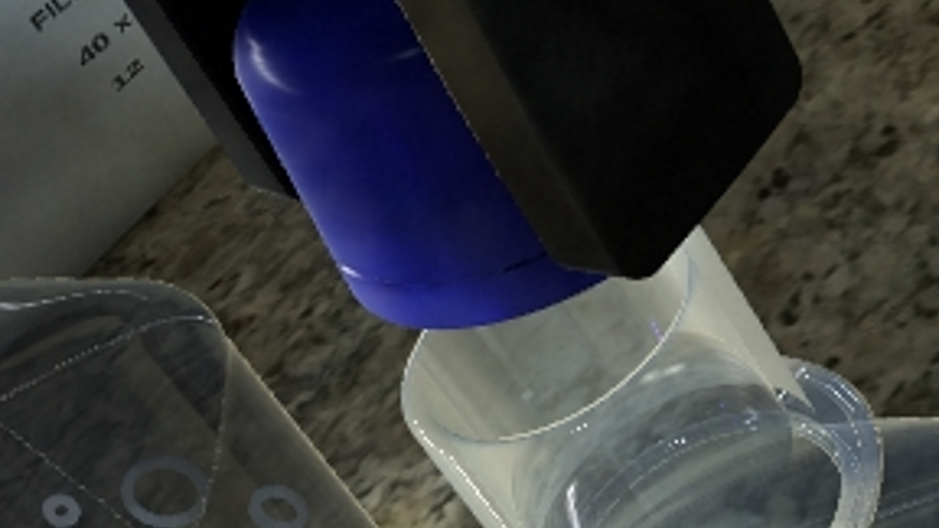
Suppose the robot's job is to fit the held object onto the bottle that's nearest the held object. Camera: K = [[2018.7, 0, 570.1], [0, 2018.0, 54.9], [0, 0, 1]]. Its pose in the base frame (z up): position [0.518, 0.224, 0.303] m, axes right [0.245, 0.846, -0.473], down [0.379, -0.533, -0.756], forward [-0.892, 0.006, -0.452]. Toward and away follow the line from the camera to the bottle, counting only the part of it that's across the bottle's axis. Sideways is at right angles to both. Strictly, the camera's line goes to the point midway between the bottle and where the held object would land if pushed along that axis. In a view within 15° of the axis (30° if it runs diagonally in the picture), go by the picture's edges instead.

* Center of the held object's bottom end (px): (535, 192)
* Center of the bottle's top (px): (553, 323)
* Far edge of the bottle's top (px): (504, 247)
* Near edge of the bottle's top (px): (610, 411)
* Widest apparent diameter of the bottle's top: 354 px
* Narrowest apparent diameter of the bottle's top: 192 px
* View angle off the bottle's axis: 57°
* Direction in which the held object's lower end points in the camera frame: [0.38, 0.81, 0.45]
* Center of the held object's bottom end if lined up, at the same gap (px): (519, 273)
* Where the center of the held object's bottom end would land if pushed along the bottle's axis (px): (567, 241)
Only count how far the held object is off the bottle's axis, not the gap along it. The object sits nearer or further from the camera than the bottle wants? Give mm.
Further, 8 mm.
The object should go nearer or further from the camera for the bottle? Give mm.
Nearer, 8 mm.
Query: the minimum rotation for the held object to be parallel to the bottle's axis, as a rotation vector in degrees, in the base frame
[6, 0, 0]
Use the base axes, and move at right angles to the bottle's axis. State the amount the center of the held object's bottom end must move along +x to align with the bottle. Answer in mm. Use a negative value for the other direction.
8
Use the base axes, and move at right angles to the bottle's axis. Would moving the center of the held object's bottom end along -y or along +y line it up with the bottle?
-y
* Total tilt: 6°
